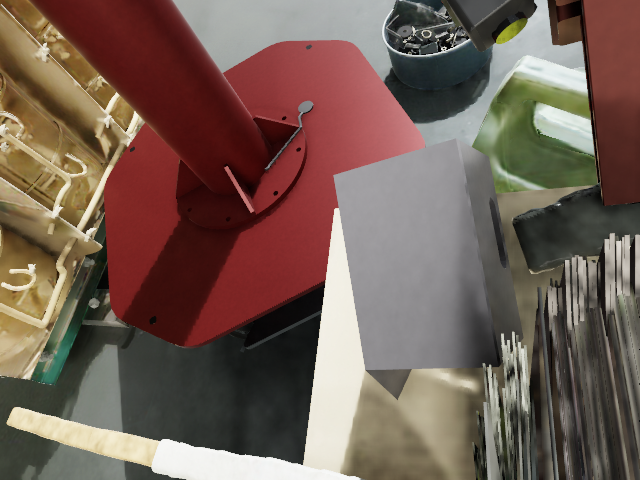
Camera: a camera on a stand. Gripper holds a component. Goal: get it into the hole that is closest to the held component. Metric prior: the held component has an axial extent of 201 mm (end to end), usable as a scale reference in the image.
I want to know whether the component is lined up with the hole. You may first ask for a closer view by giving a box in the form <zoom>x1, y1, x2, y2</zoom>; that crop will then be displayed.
<zoom>440, 170, 640, 370</zoom>
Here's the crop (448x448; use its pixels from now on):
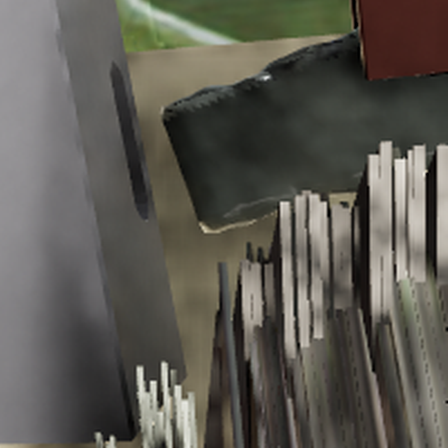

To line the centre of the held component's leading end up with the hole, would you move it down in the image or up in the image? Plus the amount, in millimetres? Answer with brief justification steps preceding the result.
Leading end at (179, 171), hole at (129, 140)
Gap along the axis ≈ 3.2 mm
Pushed straight in, it lands at (158, 174)
Its miss has a component of 38.2 px down in the image
Scale that way ≈ 6.48 px/mm
Offset = 38.2 / 6.48 = 5.9 mm
Answer: 5.9 mm up

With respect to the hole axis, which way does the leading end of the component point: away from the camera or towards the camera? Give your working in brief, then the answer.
If it were straight, the component would be seen about 80° from end-on
It's seen about 84° from end-on
Its tail end leans 84 - 80 = 4° away from the camera, so its leading end points towards the camera
Answer: towards

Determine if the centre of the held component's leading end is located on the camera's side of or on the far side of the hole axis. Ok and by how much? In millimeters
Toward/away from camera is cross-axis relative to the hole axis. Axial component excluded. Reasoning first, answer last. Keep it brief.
Leading end at (179, 171), hole at (129, 140)
Gap along the axis ≈ 3.2 mm
Pushed straight in, it lands at (158, 174)
Its miss has a component of 21.3 px away from the camera
Scale that way ≈ 1.35 px/mm
Offset = 21.3 / 1.35 = 15.8 mm
Answer: 15.8 mm to the far side

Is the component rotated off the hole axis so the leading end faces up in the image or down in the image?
down

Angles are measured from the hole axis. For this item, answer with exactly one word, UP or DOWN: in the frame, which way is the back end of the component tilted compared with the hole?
UP
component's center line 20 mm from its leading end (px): (315, 127)
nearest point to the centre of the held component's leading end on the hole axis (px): (152, 136)
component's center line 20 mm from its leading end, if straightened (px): (322, 148)
